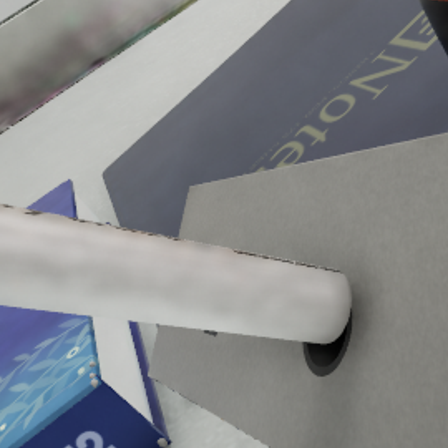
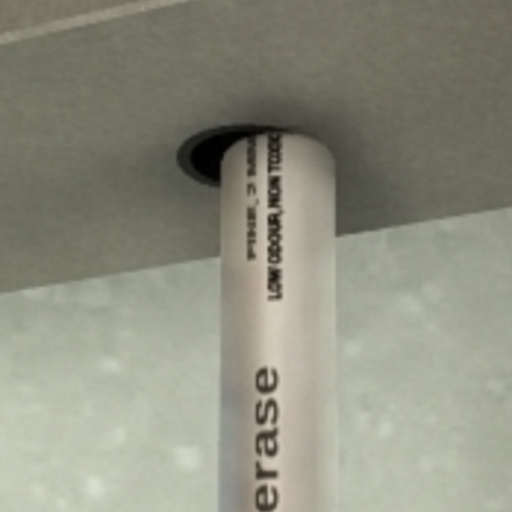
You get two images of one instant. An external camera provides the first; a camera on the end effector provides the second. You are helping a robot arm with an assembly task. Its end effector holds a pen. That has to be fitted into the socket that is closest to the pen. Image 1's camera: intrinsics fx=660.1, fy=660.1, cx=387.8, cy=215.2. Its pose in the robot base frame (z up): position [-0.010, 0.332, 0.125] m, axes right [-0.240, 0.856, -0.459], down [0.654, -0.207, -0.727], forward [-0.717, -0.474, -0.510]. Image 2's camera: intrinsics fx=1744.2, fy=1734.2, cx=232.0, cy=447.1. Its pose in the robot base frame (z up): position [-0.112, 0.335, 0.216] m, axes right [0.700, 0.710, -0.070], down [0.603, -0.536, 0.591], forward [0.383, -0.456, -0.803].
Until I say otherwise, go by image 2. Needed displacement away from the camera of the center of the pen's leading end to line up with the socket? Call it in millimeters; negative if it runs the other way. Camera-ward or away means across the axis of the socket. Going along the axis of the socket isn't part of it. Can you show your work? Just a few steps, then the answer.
Image 2: leading end at (277, 155), socket at (247, 159)
Image 1: leading end at (333, 306), socket at (326, 328)
Let g be the gap along the axis, d the offset away from image 2's camera, and s the offset to the right in image 2
s ≈ 2.8 mm
In image 2 it looks -0.4 mm out along the axis: 0.88 g + 0.47 d = -0.4
In image 1 it looks -3.0 mm across the axis (down is positive): 0.91 d + 0.42 s = -3.0
Solving: g = 2.0 mm, d = -4.6 mm
So: +4.6
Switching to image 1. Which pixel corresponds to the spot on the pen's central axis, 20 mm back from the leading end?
(191, 284)
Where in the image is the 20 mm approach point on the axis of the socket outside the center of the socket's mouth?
(190, 307)
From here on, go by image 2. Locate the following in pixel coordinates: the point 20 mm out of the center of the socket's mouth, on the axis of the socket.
(245, 358)
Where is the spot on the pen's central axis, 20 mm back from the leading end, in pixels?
(277, 361)
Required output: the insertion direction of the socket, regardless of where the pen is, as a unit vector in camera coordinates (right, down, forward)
[0.01, -0.95, 0.32]
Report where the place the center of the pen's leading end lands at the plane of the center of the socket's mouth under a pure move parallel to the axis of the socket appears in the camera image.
(278, 135)
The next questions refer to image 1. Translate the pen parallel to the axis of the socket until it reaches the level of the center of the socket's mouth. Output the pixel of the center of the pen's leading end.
(346, 309)
